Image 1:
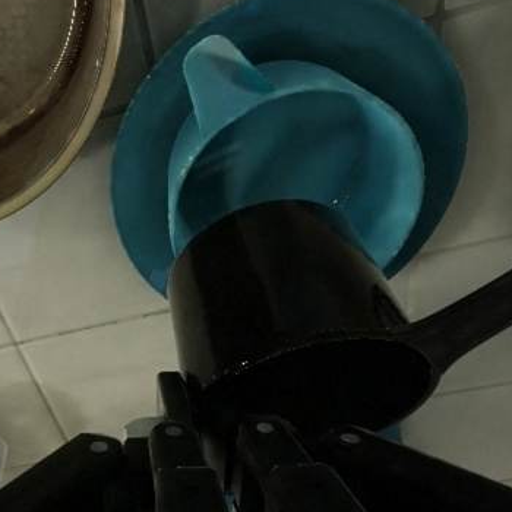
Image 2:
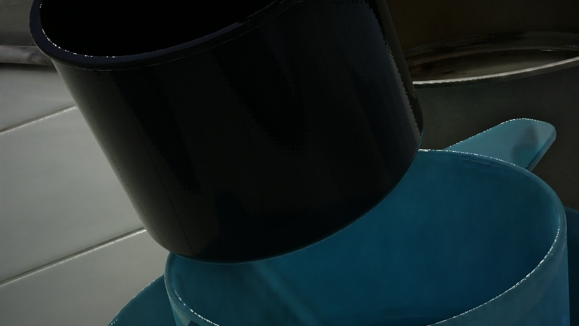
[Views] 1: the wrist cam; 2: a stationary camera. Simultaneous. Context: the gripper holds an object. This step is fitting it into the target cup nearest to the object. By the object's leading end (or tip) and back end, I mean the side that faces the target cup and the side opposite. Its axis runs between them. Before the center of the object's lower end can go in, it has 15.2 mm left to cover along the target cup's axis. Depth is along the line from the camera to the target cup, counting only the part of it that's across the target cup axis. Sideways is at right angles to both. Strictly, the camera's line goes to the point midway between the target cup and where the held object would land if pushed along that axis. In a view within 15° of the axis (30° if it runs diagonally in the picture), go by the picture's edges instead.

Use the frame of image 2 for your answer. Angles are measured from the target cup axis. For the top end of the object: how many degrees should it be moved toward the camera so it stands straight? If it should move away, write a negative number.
-8°
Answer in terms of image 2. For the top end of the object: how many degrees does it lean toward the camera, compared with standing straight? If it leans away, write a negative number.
+8°
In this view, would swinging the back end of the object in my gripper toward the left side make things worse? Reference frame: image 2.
Yes
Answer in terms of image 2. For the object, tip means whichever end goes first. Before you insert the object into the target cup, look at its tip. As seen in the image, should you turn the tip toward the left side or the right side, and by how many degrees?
The left side, 11 degrees
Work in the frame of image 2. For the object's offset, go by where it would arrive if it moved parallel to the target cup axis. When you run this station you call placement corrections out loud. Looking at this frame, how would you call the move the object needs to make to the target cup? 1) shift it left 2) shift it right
2
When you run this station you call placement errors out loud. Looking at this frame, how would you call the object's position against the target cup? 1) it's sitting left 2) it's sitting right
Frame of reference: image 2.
1
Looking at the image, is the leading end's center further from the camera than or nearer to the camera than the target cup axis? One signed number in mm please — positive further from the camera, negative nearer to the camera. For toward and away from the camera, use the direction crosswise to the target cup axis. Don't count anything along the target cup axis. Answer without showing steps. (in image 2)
11.3
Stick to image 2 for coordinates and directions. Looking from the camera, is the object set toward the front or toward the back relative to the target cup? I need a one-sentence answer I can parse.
It is set toward the back.
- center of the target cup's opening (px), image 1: x=293, y=218
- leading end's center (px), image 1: x=258, y=270
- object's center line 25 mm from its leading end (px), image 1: x=276, y=322
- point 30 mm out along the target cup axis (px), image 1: x=314, y=260
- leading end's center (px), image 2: x=284, y=171
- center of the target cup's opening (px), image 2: x=363, y=239
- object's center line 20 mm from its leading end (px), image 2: x=255, y=104
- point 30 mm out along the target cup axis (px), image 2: x=345, y=123
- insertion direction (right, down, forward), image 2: [0.16, 0.89, 0.43]
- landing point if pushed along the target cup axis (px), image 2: x=294, y=228
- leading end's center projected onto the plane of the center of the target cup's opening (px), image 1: x=251, y=250
